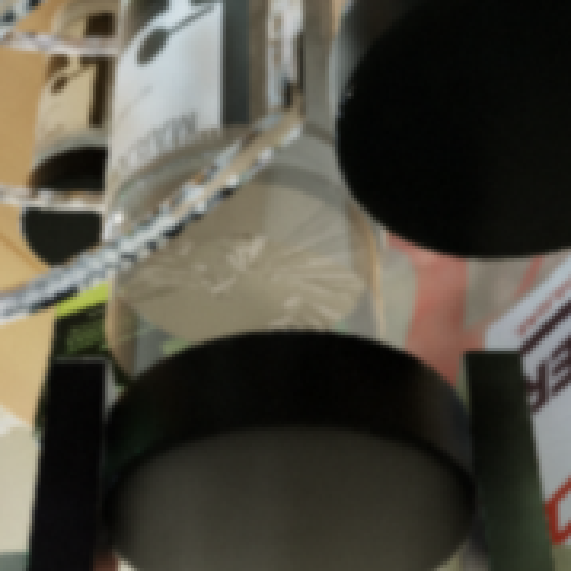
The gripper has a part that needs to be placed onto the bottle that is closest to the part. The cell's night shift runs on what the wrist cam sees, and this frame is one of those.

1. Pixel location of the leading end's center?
(286, 442)
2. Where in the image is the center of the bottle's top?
(244, 273)
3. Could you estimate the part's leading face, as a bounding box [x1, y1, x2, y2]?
[104, 327, 469, 533]
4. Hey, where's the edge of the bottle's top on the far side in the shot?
(247, 350)
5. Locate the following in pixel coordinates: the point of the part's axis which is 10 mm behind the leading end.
(288, 511)
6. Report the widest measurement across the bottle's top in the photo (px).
250
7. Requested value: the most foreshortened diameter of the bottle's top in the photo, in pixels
166
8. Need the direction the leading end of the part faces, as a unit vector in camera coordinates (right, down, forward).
[-0.01, -0.80, 0.60]
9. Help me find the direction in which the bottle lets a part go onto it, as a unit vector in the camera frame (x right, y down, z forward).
[-0.01, -0.81, 0.59]
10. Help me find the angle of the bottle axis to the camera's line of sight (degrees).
48
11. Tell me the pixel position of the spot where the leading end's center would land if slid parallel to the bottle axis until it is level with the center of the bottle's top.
(280, 227)
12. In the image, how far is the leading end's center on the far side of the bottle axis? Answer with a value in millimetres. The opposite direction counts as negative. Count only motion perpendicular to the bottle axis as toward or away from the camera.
-10
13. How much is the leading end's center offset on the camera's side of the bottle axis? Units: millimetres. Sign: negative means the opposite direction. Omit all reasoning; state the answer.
10
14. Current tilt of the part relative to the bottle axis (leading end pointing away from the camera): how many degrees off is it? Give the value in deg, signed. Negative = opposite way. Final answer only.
0
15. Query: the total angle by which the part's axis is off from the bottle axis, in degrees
1
